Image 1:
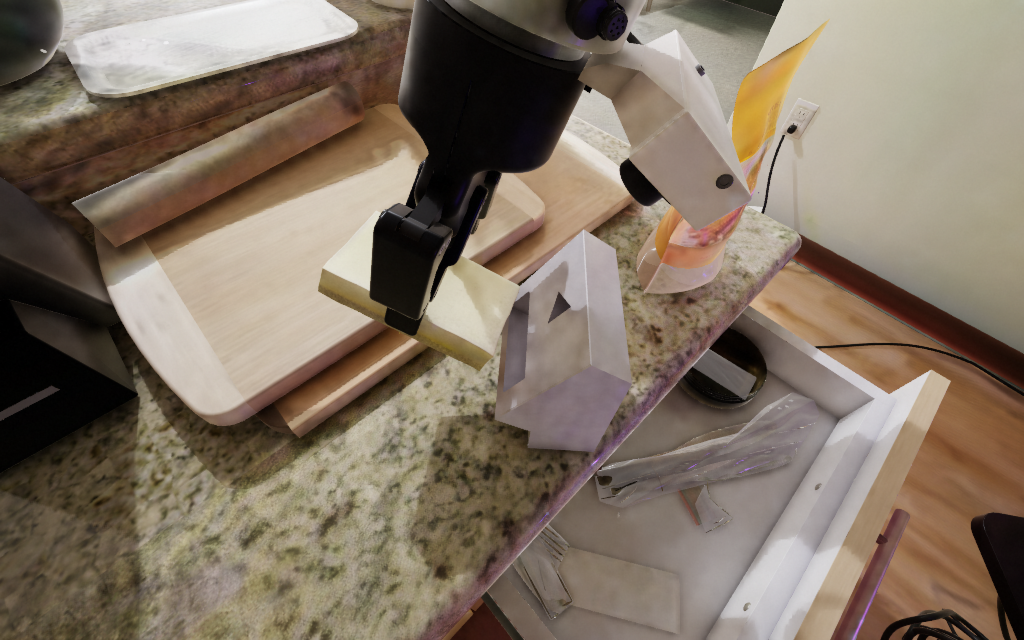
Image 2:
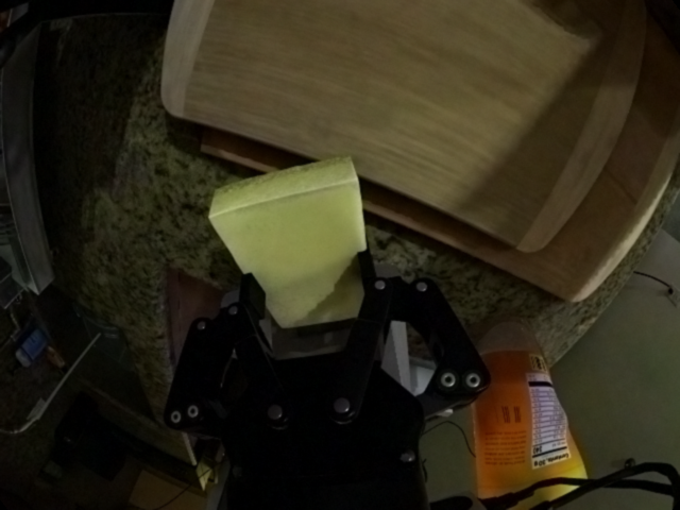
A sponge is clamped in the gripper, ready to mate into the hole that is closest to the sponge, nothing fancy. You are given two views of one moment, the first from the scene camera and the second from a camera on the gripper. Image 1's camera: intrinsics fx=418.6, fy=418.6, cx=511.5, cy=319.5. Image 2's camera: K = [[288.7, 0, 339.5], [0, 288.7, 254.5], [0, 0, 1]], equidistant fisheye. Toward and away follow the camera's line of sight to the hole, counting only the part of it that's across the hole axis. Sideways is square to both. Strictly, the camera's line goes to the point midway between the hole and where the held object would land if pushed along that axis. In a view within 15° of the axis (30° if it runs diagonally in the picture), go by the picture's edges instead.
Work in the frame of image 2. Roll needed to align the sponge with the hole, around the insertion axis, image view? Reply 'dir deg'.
cw 3
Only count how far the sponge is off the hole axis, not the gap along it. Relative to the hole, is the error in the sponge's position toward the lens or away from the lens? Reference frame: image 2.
Toward the lens
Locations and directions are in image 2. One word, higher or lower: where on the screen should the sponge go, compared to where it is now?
lower
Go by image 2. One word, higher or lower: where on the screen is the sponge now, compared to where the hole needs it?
higher
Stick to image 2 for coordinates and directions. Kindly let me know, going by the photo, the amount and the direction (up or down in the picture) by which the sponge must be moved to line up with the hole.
Down, 5 mm
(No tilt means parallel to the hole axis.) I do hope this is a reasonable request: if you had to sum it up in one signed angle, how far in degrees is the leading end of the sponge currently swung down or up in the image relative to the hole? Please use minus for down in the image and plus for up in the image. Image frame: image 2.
-18°
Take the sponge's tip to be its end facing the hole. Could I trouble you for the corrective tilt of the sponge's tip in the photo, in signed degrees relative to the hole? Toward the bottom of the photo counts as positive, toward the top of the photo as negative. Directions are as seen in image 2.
-18°
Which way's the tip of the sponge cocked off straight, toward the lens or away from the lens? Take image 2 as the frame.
Away
